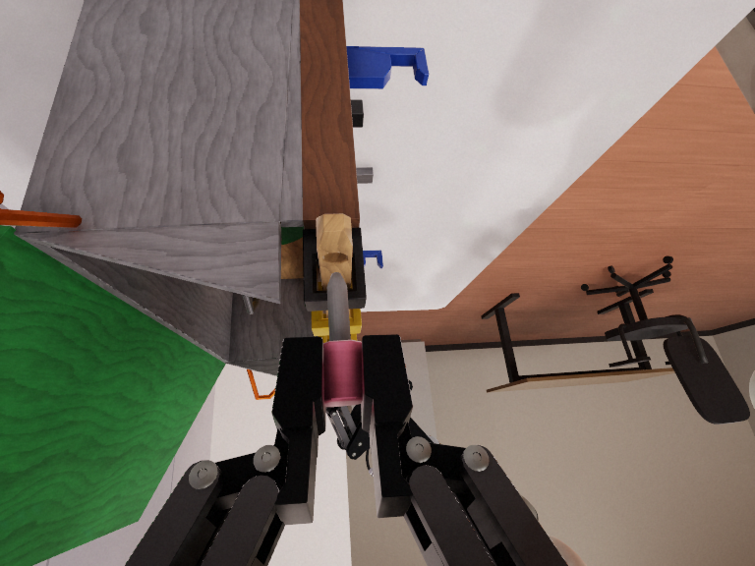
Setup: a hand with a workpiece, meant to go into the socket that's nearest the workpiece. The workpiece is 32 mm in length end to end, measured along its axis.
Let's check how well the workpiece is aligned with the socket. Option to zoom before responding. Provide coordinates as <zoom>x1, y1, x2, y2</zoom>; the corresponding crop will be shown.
<zoom>190, 200, 400, 410</zoom>
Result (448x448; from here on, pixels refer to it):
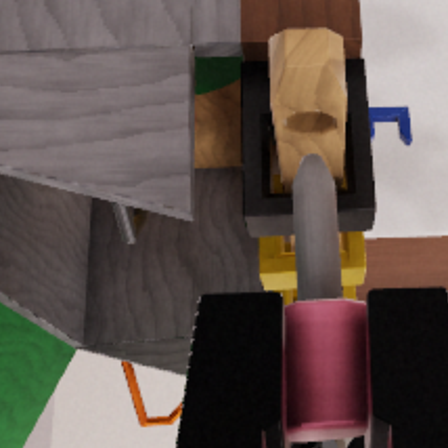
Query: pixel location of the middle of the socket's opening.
[309, 124]
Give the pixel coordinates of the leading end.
[311, 155]
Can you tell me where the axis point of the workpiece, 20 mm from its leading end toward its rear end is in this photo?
[321, 321]
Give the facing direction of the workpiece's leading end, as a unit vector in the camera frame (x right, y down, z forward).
[-0.09, -0.92, 0.38]
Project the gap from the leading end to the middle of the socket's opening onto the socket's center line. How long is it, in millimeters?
5.4 mm
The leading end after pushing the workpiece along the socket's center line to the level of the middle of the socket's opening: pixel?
[309, 115]
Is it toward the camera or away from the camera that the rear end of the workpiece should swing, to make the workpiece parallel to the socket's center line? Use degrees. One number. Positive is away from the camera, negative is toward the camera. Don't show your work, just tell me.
1
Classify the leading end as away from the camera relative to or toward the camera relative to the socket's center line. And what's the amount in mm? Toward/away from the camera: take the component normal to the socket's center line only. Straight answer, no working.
Toward, 2.4 mm
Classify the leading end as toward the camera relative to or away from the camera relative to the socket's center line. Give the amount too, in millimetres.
Toward, 2.4 mm
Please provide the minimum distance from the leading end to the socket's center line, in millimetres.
2.4 mm
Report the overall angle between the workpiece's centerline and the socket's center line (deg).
1°
